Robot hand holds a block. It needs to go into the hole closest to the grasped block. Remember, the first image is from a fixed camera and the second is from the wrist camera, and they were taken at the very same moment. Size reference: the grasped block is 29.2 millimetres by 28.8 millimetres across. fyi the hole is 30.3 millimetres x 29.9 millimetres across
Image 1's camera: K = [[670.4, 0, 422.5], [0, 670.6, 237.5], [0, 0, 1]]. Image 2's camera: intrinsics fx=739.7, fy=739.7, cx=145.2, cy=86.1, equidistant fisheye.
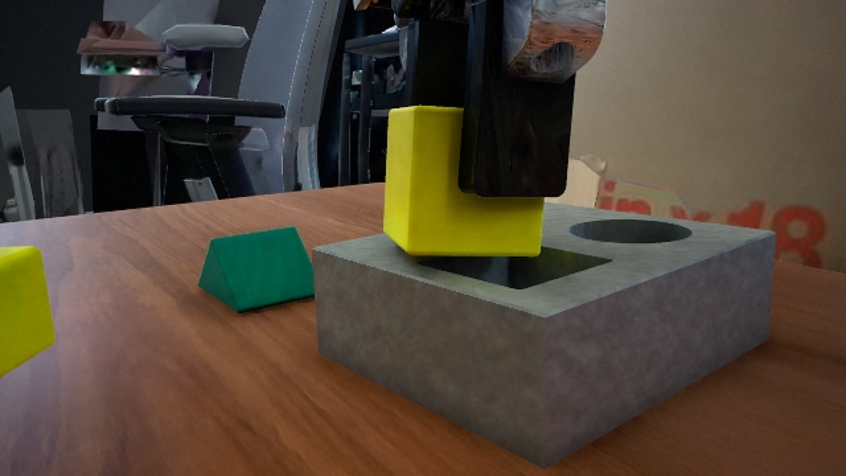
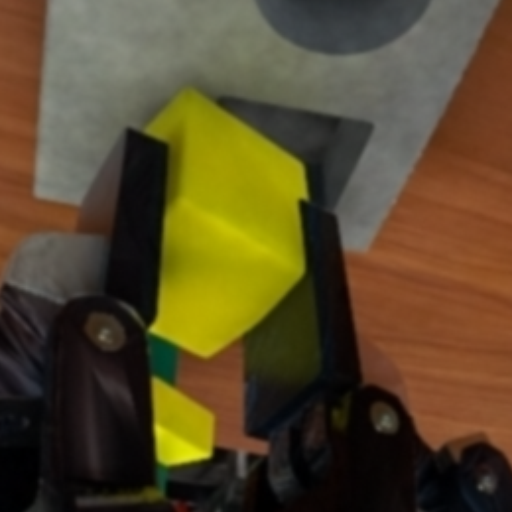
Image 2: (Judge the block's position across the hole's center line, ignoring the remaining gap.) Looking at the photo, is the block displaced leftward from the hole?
Yes

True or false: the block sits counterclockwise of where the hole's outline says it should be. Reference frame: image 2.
False.

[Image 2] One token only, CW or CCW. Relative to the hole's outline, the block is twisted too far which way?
CW

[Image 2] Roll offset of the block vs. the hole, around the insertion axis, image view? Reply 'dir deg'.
cw 27

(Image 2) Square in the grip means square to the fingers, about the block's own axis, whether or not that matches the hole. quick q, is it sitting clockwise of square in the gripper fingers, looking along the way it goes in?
yes

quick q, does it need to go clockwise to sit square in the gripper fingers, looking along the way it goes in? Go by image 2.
no

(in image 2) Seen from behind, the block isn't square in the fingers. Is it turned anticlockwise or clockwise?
clockwise

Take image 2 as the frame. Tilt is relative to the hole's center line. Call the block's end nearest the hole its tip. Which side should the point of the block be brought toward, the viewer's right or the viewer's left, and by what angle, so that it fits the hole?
The viewer's right, 2°

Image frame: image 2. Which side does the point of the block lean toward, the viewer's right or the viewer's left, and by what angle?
The viewer's left, 2°

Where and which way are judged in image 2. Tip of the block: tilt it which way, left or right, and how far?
2° to the right

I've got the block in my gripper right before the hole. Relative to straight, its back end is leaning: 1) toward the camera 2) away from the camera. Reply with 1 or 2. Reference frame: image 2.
1

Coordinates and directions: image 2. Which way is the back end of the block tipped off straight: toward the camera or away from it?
The back end is tipped toward the camera.
